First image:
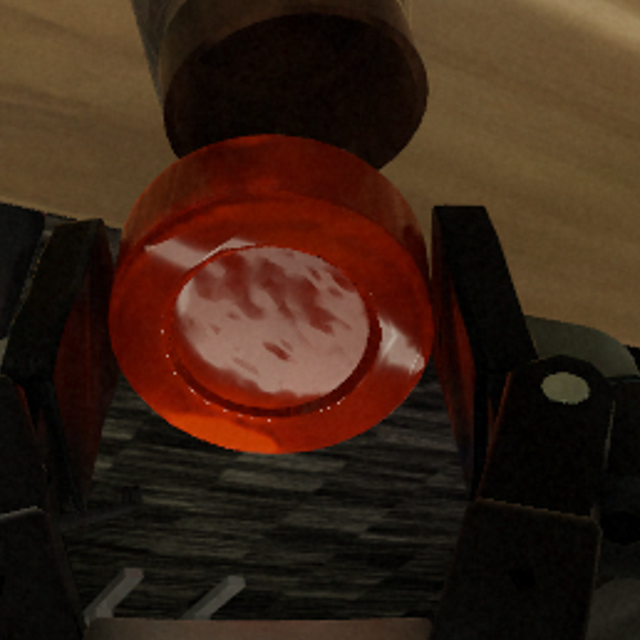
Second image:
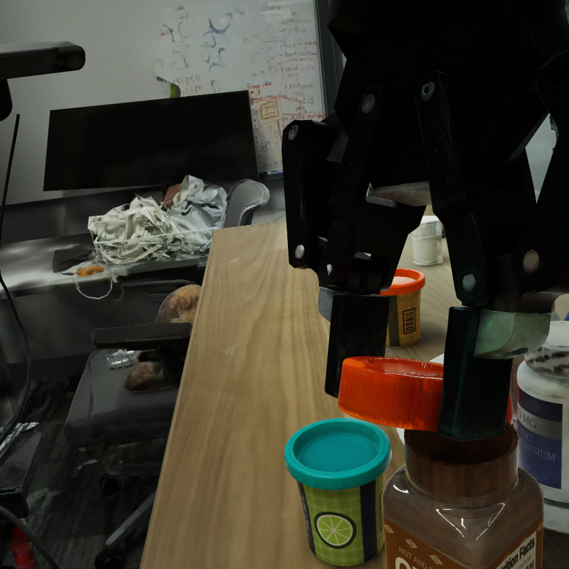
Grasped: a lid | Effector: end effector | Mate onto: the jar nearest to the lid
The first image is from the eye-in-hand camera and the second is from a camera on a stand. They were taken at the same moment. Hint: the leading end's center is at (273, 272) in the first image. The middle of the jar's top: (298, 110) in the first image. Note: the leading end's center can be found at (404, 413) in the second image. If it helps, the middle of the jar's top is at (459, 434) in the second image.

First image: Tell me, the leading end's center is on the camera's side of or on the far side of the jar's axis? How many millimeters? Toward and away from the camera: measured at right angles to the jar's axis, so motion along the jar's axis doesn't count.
far side, 17.8 mm
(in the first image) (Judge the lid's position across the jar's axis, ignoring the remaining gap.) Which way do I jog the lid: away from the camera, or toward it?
toward
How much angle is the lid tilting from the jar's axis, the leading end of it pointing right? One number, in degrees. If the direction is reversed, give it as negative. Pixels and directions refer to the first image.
6
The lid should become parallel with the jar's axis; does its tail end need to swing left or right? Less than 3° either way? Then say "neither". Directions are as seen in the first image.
right
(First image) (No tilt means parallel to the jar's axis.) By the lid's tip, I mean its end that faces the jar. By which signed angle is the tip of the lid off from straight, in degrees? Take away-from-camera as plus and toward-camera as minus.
+20°
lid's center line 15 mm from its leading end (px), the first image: (270, 335)
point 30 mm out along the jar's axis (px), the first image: (336, 280)
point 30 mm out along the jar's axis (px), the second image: (457, 353)
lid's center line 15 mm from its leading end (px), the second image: (409, 367)
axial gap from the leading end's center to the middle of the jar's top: 13.2 mm
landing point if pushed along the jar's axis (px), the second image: (407, 448)
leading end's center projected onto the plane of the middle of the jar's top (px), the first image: (261, 204)
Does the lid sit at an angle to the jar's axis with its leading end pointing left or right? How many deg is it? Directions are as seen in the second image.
left, 8°
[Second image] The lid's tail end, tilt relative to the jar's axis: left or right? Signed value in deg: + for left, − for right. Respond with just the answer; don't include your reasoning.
-8
